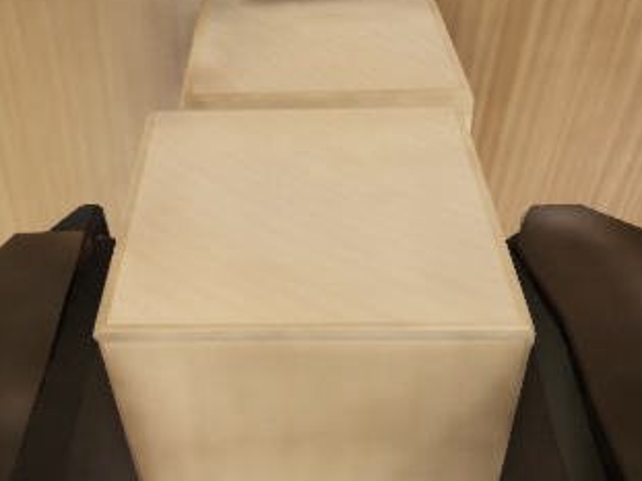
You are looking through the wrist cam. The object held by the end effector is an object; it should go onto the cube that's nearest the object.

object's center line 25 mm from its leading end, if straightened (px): (318, 407)
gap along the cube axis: 6 mm
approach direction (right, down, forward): [-0.01, -0.66, 0.75]
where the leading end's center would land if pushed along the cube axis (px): (310, 200)

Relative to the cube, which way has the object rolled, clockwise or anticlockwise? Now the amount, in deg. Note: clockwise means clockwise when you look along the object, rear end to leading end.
anticlockwise, 0.4°
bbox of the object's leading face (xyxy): [146, 99, 470, 332]

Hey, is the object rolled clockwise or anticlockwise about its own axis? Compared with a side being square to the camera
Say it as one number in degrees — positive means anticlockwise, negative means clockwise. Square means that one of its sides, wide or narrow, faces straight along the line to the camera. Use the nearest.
0.5

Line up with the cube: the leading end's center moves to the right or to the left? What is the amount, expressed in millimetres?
right, 2 mm

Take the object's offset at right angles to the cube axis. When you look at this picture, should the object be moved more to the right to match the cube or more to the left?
right
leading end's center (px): (311, 230)
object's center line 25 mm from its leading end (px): (314, 409)
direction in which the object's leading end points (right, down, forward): [0.01, -0.67, 0.74]

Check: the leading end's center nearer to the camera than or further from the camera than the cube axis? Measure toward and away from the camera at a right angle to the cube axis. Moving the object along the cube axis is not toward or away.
nearer
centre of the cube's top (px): (328, 213)

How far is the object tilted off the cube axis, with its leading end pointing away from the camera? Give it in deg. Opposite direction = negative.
-0.6
